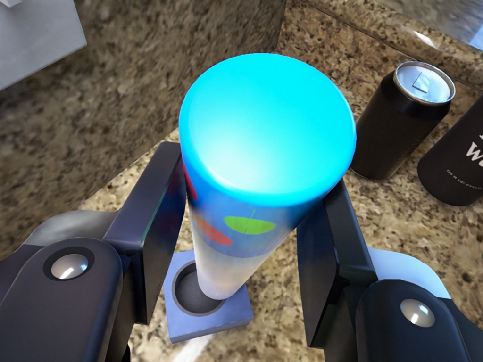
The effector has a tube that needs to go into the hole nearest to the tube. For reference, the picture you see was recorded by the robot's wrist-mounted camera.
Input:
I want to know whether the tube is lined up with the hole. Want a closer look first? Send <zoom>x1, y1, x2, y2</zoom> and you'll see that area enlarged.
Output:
<zoom>110, 150, 300, 340</zoom>
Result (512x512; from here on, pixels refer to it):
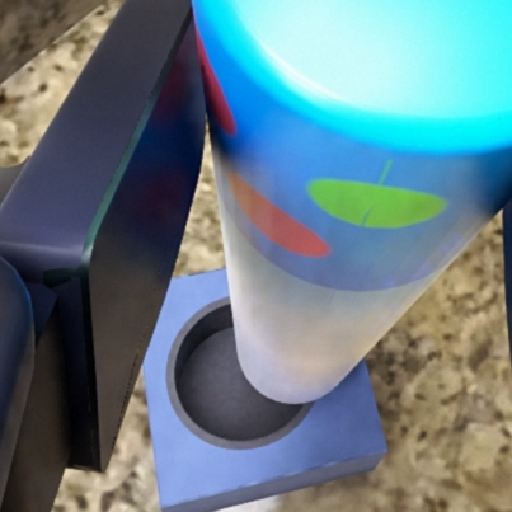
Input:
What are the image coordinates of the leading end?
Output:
[295, 342]
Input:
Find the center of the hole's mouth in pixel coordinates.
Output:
[244, 368]
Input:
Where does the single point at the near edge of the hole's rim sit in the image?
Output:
[235, 441]
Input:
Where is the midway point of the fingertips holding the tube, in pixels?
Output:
[365, 97]
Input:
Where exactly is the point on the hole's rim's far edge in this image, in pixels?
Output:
[253, 301]
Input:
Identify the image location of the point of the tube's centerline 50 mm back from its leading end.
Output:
[301, 315]
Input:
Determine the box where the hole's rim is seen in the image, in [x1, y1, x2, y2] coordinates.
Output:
[174, 302, 313, 440]
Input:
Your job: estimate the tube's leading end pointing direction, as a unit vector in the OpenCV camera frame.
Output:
[-0.09, 0.40, 0.91]
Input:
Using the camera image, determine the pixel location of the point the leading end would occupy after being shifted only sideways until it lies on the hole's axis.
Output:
[244, 363]
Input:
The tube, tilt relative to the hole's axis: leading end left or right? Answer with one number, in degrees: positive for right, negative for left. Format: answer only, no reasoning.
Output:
1
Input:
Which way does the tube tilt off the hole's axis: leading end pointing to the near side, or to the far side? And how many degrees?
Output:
far side, 9°
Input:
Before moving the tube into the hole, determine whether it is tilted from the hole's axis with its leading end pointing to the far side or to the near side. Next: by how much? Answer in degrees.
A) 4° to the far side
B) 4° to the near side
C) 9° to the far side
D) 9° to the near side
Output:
C
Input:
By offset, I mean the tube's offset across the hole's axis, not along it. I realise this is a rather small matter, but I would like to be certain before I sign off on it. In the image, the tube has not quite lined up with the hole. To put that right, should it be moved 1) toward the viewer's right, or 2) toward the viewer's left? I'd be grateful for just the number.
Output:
2
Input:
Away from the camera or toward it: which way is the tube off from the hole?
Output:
away
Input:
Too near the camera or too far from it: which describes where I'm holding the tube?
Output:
Too far from it.
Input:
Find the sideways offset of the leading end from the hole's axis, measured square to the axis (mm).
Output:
15.9 mm
